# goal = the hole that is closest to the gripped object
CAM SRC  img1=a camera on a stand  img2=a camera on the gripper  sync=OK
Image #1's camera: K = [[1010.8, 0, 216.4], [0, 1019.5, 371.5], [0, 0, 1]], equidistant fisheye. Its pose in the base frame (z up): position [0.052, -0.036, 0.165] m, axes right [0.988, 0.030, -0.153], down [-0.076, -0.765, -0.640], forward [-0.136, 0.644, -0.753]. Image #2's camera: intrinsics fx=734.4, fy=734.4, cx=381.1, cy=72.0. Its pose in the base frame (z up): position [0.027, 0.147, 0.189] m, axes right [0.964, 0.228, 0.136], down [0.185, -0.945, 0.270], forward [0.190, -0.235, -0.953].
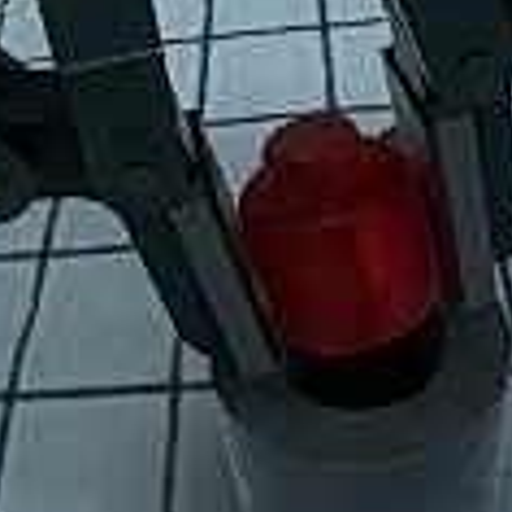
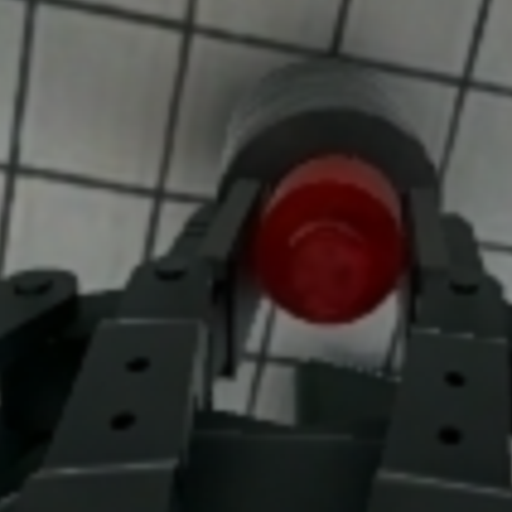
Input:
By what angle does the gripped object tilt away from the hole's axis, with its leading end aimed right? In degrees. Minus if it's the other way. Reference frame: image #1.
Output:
10
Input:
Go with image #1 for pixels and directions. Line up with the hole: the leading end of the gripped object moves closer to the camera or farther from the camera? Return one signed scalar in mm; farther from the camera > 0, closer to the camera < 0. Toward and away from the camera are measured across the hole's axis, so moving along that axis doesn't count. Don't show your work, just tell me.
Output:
-3
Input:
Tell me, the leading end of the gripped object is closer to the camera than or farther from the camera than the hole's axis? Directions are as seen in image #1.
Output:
Farther
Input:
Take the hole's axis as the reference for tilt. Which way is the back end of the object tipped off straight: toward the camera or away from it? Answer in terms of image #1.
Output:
The back end is tipped away from the camera.
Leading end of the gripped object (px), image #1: x=356, y=295
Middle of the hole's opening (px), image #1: x=360, y=339
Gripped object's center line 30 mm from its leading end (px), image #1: x=307, y=136
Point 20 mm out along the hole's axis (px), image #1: x=353, y=251
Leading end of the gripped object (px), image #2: x=335, y=220
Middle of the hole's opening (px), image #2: x=330, y=215
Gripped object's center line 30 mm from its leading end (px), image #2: x=324, y=271
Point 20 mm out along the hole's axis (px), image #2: x=338, y=261
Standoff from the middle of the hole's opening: 8 mm
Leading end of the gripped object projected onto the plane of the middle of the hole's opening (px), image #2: x=332, y=204
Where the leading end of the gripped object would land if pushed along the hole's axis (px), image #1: x=358, y=327
